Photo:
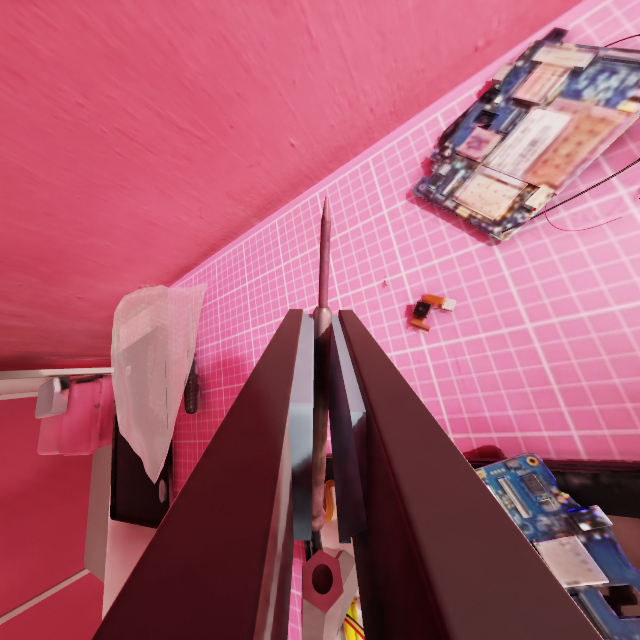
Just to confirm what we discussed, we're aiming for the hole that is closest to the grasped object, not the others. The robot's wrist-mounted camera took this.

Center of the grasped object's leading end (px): [314, 520]
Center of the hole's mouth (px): [322, 578]
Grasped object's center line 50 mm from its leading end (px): [319, 410]
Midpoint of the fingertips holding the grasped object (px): [319, 356]
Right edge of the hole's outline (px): [333, 580]
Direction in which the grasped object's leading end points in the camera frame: [-0.03, 0.95, 0.30]
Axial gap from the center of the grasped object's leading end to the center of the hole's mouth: 29 mm
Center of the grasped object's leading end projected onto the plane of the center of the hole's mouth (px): [312, 560]
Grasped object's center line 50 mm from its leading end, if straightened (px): [320, 419]

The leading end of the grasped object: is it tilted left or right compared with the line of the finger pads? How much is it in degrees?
Left, 1°

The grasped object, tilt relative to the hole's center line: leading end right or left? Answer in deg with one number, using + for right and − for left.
+1

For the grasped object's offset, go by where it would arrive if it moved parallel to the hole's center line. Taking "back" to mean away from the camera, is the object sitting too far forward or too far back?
too far back

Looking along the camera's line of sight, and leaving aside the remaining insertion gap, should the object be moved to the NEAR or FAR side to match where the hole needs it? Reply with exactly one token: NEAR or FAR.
NEAR

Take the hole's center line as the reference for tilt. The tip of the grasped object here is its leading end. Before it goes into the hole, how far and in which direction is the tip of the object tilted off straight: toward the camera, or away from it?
4° toward the camera

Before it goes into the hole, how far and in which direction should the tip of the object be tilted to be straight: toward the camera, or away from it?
4° away from the camera
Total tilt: 4°
